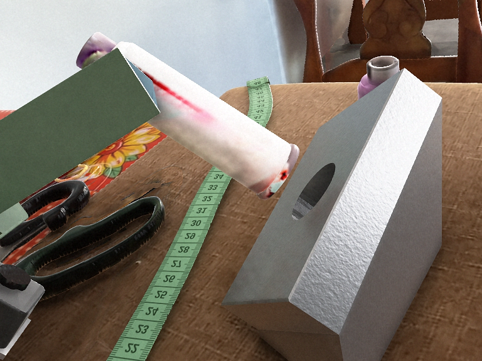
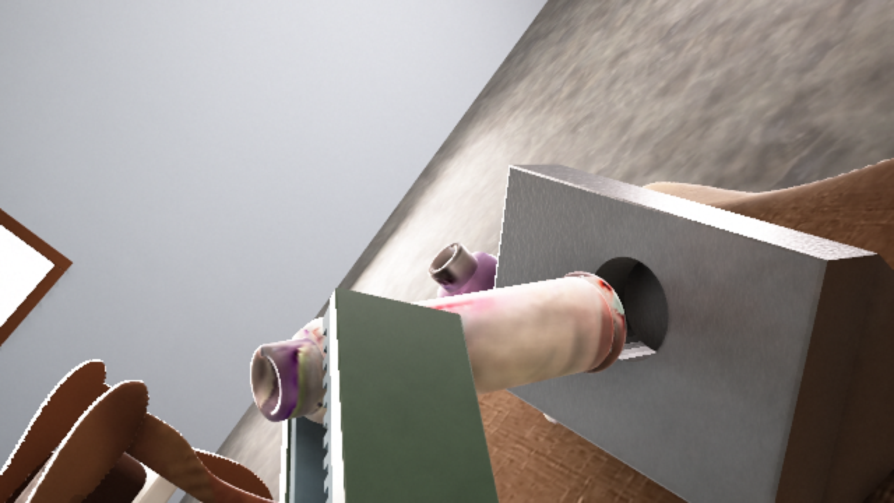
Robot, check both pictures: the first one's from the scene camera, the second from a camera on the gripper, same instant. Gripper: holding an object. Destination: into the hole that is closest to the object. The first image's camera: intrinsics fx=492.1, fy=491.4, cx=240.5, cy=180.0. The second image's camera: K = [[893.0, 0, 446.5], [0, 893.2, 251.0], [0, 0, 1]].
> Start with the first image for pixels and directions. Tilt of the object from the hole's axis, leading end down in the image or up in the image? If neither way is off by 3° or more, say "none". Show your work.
Leading end at (280, 174)
50 mm back along its center line: (165, 96)
If it were straight, that would be at (167, 93)
The difference has a component of 3.3 px down in the image
At about 2.84 px/mm, that's 3.3 / 2.84 = 1.2 mm
Its rear end leans asin(1.2 / 50) = 1° that way, so its leading end points up in the image
So: none

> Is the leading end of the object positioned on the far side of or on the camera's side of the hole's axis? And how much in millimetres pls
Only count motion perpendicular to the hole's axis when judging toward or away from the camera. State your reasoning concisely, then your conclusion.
The first image: leading end at (280, 174), hole at (313, 191)
The second image: leading end at (588, 321), hole at (626, 309)
Let g be the gap along the axis, d the offset away from the first image's camera, and s the offset downward in the first image
s ≈ 1.8 mm
In the first image it looks 13.3 mm out along the axis: 0.96 g + 0.28 d = 13.3
In the second image it looks 1.5 mm across the axis (down is positive): 0.62 d + 0.79 s = 1.5
Solving: g = 13.8 mm, d = 0.1 mm
So: Far side, 0.1 mm

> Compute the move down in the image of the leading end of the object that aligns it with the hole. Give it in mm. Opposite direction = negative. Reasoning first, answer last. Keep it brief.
Leading end at (280, 174), hole at (313, 191)
Gap along the axis ≈ 13.8 mm
Pushed straight in, it lands at (310, 195)
Its miss has a component of 4.8 px down in the image
Scale that way ≈ 2.69 px/mm
Offset = 4.8 / 2.69 = 1.8 mm
So: -1.8

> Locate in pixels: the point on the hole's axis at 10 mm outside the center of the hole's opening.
(291, 176)

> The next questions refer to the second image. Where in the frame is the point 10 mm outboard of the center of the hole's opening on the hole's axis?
(596, 313)

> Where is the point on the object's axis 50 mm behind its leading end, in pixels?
(408, 351)

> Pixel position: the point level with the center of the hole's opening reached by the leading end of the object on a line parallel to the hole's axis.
(629, 315)
